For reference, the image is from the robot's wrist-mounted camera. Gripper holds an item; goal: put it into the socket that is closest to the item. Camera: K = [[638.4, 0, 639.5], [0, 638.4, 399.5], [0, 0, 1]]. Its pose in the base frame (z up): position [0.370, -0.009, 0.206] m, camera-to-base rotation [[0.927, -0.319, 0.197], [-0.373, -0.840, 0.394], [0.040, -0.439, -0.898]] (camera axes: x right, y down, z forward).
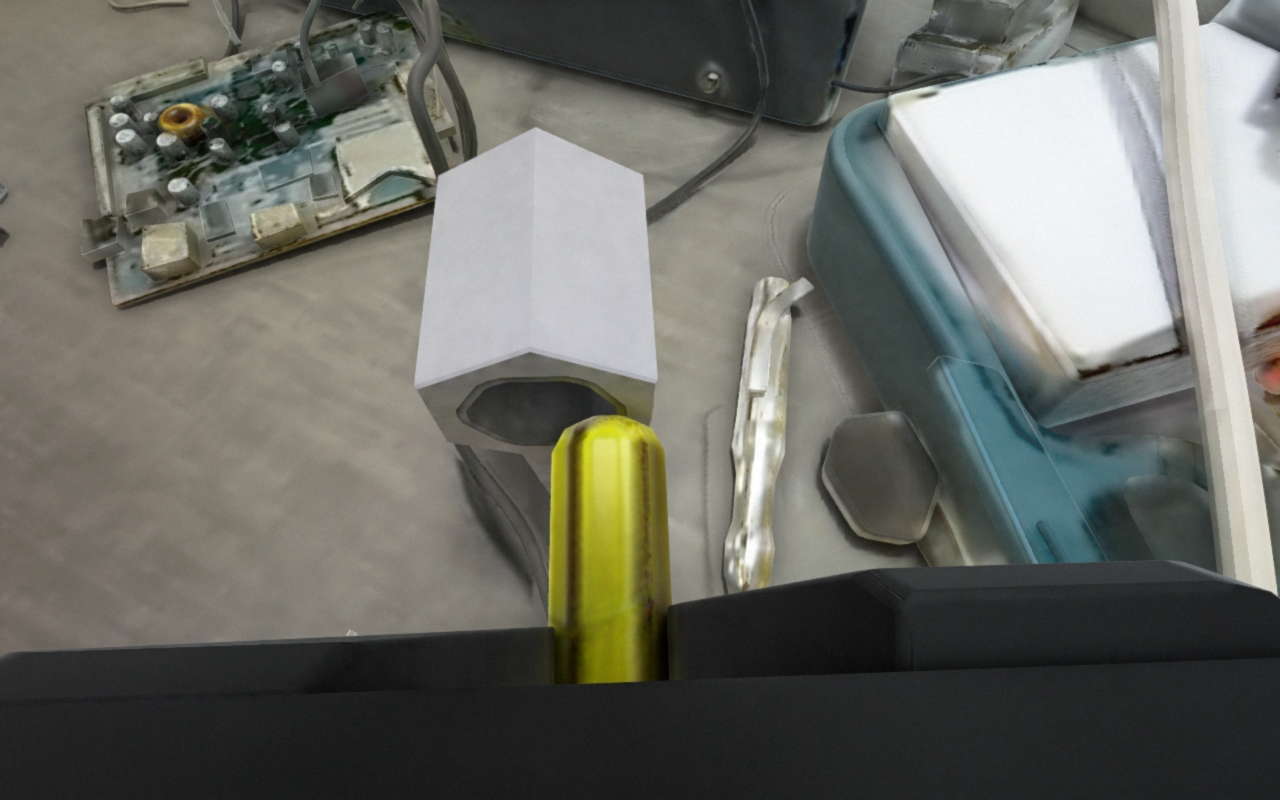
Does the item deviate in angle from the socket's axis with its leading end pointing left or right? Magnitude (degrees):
0°
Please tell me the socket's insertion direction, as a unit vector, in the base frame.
[0.32, 0.95, 0.00]
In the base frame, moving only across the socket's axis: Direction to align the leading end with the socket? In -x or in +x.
-x
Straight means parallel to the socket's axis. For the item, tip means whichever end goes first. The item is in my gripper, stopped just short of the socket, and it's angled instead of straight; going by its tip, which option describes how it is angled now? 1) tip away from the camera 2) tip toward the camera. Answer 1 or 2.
2
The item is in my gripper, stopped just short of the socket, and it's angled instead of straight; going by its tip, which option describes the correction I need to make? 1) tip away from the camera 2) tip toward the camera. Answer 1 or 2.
1
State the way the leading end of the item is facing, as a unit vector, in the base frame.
[0.32, 0.92, 0.23]
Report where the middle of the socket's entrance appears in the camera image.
(543, 415)
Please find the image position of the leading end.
(607, 419)
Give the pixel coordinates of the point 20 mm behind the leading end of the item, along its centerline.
(610, 536)
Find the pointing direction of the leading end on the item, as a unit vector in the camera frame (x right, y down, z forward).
[-0.04, -0.97, 0.22]
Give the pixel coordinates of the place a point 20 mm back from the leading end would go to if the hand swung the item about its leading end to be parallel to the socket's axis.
(610, 533)
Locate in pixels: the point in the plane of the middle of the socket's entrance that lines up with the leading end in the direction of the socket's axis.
(606, 413)
